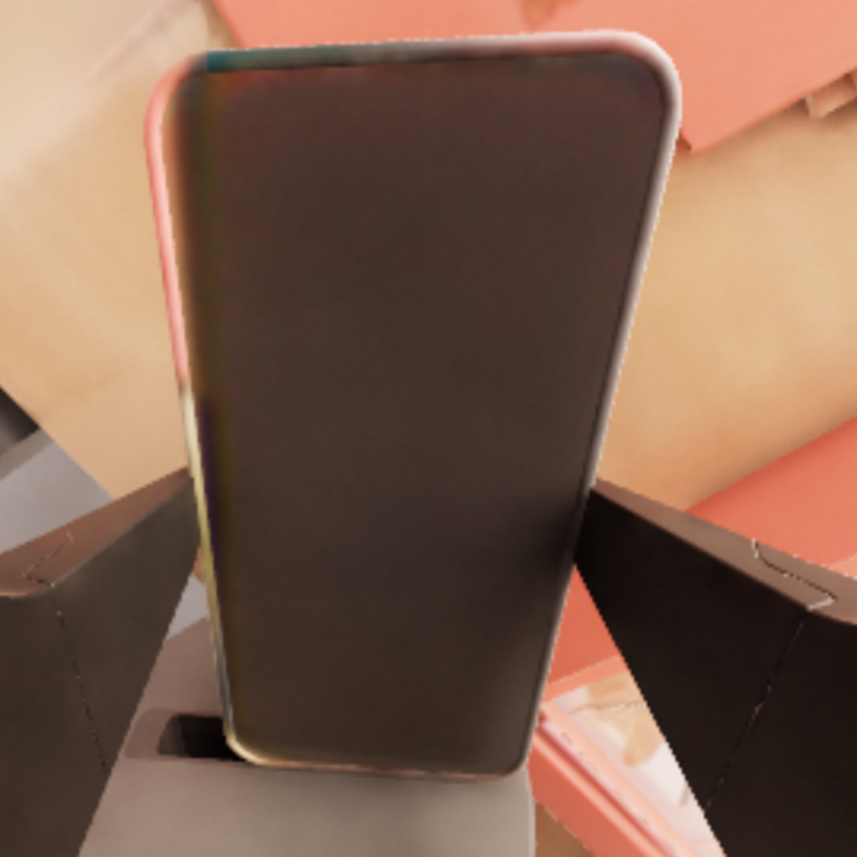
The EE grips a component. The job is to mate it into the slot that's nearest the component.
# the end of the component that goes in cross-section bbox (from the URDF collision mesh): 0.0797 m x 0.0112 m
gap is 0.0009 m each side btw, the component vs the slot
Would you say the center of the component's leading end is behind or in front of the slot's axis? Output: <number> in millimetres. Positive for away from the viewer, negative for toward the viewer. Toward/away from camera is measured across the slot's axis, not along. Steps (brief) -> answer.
Leading end at (372, 757), slot at (298, 743)
Gap along the axis ≈ 0.4 mm
Pushed straight in, it lands at (372, 758)
Its miss has a component of 15.8 px toward the viewer
Scale that way ≈ 3.5 px/mm
Offset = 15.8 / 3.5 = 4.5 mm
Answer: -4.5
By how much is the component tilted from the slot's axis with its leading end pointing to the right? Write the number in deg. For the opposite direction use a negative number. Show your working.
Leading end at (372, 757)
50 mm back along its center line: (377, 619)
If it were straight, that would be at (375, 621)
The difference has a component of 2.0 px to the right
At about 4.23 px/mm, that's 2.0 / 4.23 = 0.5 mm
Its back end leans asin(0.5 / 50) = 1° that way, so its leading end points to the left
Answer: -1
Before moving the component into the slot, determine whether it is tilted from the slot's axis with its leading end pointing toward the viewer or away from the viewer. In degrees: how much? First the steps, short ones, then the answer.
Leading end at (372, 757)
50 mm back along its center line: (377, 619)
If it were straight, that would be at (375, 621)
The difference has a component of 1.4 px away from the viewer
At about 3.19 px/mm, that's 1.4 / 3.19 = 0.4 mm
Its back end leans asin(0.4 / 50) = 0° that way
Answer: 0°
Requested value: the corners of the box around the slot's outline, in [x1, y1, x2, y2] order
[153, 713, 446, 776]
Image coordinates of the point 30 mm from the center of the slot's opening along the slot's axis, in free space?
(294, 667)
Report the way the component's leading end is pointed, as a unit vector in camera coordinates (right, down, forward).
[0.02, 0.92, 0.40]
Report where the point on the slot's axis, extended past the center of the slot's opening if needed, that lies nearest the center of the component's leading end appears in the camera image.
(298, 742)
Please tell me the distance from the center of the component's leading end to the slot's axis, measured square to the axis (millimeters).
21.1
